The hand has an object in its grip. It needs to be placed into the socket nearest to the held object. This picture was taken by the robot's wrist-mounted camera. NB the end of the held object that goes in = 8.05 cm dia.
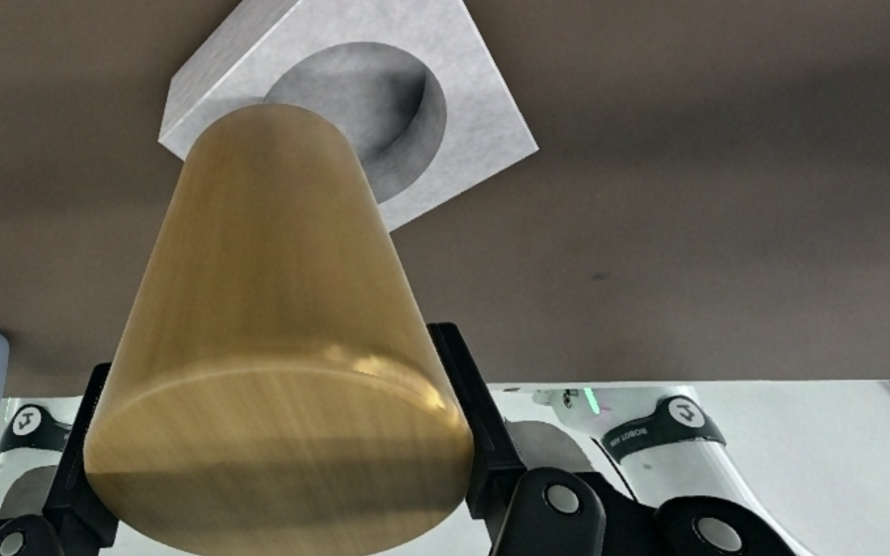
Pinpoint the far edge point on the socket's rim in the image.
(349, 212)

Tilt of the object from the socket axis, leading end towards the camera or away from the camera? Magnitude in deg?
away, 14°

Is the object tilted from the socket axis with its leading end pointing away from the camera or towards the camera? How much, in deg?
away, 14°

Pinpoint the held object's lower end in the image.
(271, 196)

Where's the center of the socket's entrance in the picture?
(346, 142)

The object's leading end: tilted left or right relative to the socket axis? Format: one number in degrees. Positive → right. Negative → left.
-1

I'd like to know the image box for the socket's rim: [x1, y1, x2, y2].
[251, 41, 445, 213]

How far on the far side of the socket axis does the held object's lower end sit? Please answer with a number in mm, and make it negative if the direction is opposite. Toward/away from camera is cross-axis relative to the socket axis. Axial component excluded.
5.4

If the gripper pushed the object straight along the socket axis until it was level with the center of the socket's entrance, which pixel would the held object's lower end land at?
(270, 165)

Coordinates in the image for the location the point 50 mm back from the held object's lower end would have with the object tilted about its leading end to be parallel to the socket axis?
(275, 285)

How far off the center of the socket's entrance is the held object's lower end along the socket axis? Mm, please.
21.6 mm

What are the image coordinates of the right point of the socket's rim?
(447, 124)
